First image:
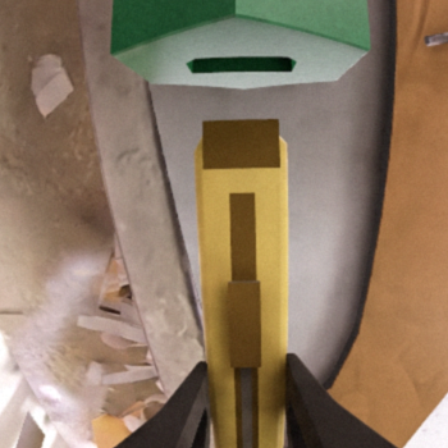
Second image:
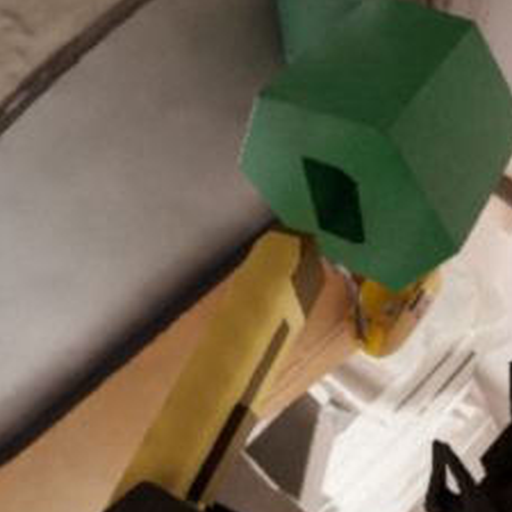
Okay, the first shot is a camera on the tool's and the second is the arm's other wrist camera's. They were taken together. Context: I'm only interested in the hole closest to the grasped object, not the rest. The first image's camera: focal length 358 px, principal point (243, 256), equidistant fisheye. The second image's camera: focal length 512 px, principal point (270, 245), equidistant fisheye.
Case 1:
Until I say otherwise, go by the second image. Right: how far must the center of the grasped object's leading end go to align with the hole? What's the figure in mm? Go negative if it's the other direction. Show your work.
Leading end at (301, 252), hole at (335, 204)
Gap along the axis ≈ 19.9 mm
Pushed straight in, it lands at (339, 205)
Its miss has a component of 4.0 px right
Scale that way ≈ 3.35 px/mm
Offset = 4.0 / 3.35 = 1.2 mm
Final answer: -1.2

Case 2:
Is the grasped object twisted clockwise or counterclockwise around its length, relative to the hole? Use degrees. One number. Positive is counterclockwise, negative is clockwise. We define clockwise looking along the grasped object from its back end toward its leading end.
-1

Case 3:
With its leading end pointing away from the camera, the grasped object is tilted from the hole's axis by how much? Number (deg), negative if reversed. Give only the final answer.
5

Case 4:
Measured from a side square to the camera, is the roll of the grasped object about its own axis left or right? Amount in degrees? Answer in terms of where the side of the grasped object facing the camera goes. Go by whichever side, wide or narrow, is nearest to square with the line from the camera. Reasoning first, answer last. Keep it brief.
Across its leading end, its midline runs from (281, 247) to (321, 258)
Square to the camera, that would run from (281, 242) to (320, 263)
So it's rolled about 26° left
Final answer: left, 26°
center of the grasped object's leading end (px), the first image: (240, 125)
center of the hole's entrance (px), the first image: (241, 64)
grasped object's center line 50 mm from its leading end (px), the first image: (244, 289)
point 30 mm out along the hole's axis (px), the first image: (242, 158)
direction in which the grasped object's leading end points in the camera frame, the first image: [-0.02, -1.00, -0.08]
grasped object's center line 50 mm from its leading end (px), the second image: (214, 411)
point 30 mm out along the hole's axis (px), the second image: (275, 277)
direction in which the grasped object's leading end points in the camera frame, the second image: [0.44, -0.77, 0.46]
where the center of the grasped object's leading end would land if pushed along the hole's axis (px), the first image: (240, 63)

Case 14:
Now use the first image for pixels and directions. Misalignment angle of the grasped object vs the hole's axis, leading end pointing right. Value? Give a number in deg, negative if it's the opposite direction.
-1

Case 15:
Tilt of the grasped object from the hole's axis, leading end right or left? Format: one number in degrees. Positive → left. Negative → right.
1
